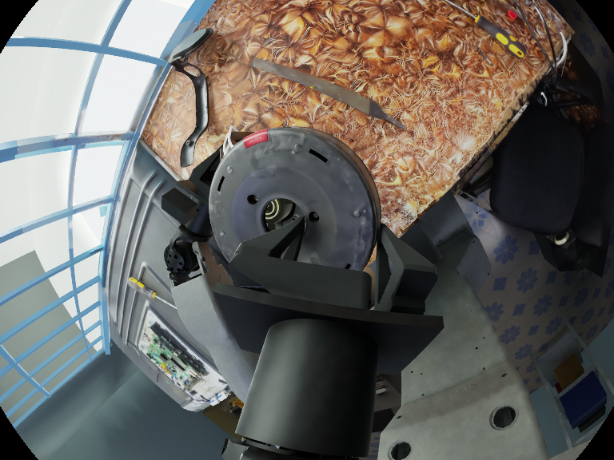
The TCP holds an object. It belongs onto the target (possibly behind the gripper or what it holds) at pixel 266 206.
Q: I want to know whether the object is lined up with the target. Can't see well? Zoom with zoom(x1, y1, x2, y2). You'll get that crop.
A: zoom(220, 50, 500, 330)
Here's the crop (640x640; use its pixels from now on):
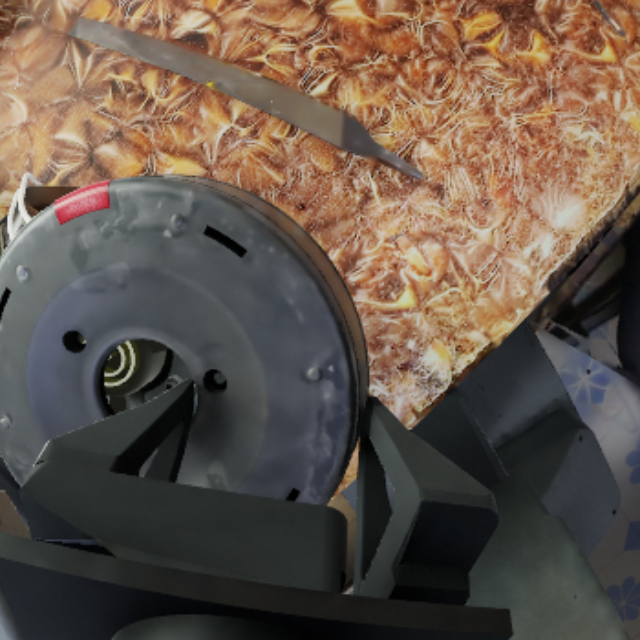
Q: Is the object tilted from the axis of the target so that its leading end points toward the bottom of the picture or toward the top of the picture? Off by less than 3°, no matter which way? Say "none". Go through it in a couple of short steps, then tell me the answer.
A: Leading end at (168, 375)
30 mm back along its center line: (135, 399)
If it were straight, that would be at (140, 396)
The difference has a component of 3.2 px toward the bottom of the picture
At about 2.79 px/mm, that's 3.2 / 2.79 = 1.1 mm
Its tail end leans asin(1.1 / 30) = 2° that way, so its leading end points toward the top of the picture
So: none
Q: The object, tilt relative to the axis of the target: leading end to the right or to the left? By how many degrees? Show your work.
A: Leading end at (168, 375)
30 mm back along its center line: (135, 399)
If it were straight, that would be at (140, 396)
The difference has a component of 5.2 px to the left
At about 2.71 px/mm, that's 5.2 / 2.71 = 1.9 mm
Its tail end leans asin(1.9 / 30) = 4° that way, so its leading end points to the right
So: Right, 4°
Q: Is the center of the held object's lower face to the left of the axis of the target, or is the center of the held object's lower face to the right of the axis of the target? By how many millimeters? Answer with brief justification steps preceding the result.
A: Leading end at (168, 375), target at (107, 357)
Gap along the axis ≈ 10.2 mm
Pushed straight on, it lands at (176, 368)
Its miss has a component of 69.0 px to the right
Scale that way ≈ 2.24 px/mm
Offset = 69.0 / 2.24 = 30.8 mm
So: Right, 30.8 mm
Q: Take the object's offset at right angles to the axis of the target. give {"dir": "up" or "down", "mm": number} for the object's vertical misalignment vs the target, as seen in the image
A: {"dir": "down", "mm": 3.1}
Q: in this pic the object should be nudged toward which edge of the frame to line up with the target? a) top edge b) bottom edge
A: a
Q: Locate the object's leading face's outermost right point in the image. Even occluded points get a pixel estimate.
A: (368, 394)
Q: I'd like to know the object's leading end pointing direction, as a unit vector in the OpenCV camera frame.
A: [0.33, -0.34, 0.88]
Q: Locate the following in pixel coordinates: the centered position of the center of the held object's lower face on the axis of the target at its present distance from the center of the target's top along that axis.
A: (96, 362)
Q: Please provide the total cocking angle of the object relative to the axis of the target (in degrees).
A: 4°
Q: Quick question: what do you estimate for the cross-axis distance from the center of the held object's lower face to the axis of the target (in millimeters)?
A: 30.9 mm
